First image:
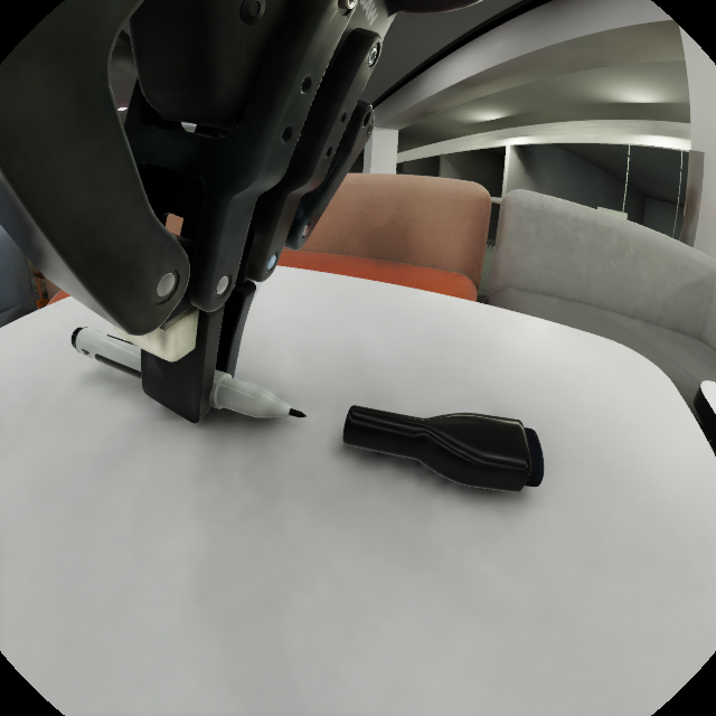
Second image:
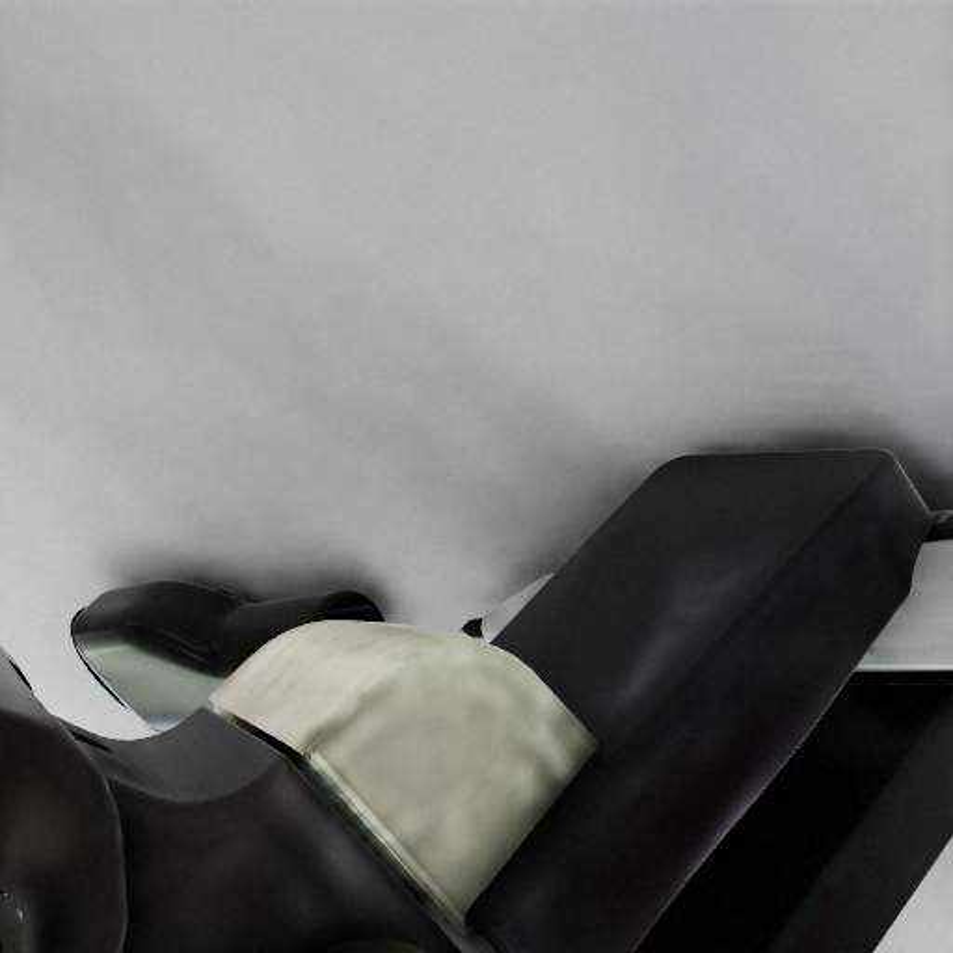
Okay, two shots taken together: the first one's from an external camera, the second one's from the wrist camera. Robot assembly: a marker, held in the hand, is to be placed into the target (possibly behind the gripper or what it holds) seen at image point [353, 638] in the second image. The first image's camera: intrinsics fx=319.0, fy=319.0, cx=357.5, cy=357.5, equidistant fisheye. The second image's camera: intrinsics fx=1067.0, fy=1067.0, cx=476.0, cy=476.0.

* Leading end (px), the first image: (307, 416)
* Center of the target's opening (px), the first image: (348, 424)
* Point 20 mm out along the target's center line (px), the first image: (276, 407)
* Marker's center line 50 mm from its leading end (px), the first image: (162, 370)
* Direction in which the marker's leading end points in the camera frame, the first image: [0.97, 0.23, -0.10]
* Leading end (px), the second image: (459, 629)
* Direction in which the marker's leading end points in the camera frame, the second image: [-0.63, 0.15, 0.76]
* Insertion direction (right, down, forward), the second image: [-0.72, 0.17, 0.67]
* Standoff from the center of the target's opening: 12.0 mm
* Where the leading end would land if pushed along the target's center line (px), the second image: (378, 637)
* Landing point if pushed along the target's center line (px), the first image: (350, 426)
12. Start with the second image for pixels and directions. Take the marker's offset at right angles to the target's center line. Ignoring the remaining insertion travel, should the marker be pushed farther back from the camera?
No.
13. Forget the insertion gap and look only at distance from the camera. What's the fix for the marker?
Move it toward the camera.
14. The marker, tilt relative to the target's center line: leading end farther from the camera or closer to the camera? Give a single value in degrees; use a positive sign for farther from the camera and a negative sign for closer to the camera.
8
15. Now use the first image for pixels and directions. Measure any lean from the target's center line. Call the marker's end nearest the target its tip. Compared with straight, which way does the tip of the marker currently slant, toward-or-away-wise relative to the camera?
Away from the camera
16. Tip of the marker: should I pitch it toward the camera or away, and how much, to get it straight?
Toward, 7°
